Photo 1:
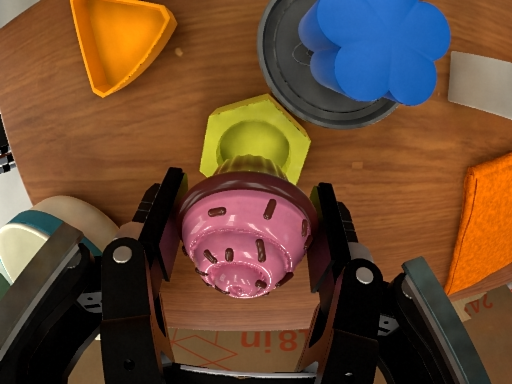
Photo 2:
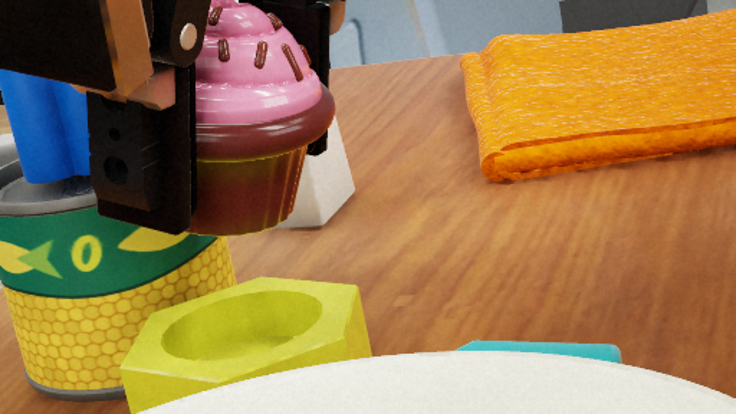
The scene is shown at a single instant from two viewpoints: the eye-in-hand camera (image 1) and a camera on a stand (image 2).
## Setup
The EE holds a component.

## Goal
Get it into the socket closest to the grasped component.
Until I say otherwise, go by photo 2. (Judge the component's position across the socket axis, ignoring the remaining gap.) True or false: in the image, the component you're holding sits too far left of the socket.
False
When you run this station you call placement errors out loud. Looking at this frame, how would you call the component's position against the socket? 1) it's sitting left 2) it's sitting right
2
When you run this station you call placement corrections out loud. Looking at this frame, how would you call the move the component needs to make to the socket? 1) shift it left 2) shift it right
1
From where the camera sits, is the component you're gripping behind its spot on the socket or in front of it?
In front
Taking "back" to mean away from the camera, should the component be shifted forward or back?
back
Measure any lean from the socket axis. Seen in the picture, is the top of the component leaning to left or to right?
right
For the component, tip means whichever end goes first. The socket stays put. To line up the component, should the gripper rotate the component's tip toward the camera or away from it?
Rotate the tip 6° toward the camera.
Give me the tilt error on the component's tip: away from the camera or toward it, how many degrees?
Away from the camera, 6°
